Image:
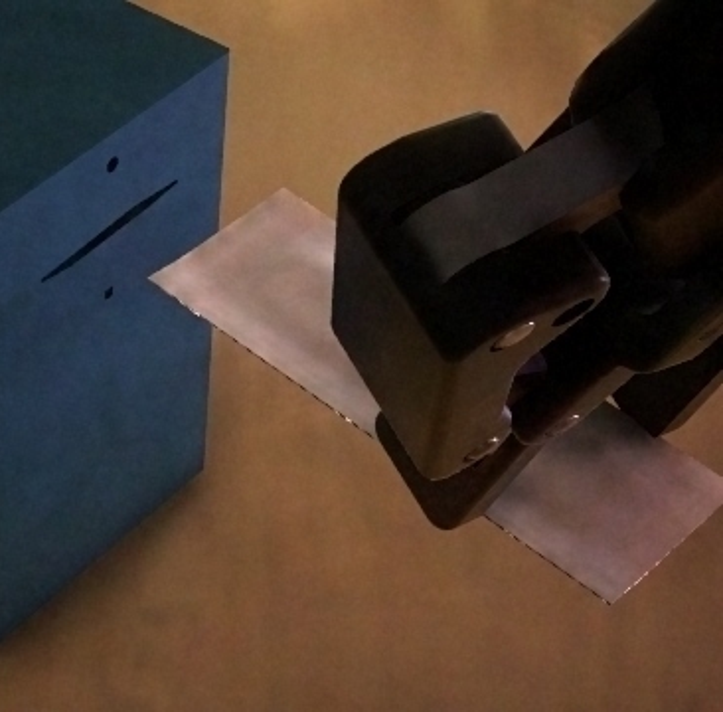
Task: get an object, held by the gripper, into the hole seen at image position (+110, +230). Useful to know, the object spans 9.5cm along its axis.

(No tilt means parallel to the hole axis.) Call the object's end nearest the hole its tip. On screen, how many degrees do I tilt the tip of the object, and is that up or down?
7°, down
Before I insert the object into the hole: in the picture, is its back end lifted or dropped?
Dropped
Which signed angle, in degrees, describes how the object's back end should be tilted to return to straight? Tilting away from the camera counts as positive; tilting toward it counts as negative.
-2°
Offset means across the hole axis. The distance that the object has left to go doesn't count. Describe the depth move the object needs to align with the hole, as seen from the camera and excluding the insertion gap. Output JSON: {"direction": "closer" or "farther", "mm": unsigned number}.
{"direction": "closer", "mm": 8.1}
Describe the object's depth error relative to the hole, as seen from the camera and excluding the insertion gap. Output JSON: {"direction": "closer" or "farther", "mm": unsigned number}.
{"direction": "farther", "mm": 8.1}
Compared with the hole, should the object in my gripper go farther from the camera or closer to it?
It should go closer to the camera.
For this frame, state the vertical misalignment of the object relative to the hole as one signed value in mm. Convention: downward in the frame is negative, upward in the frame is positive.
+7.8 mm
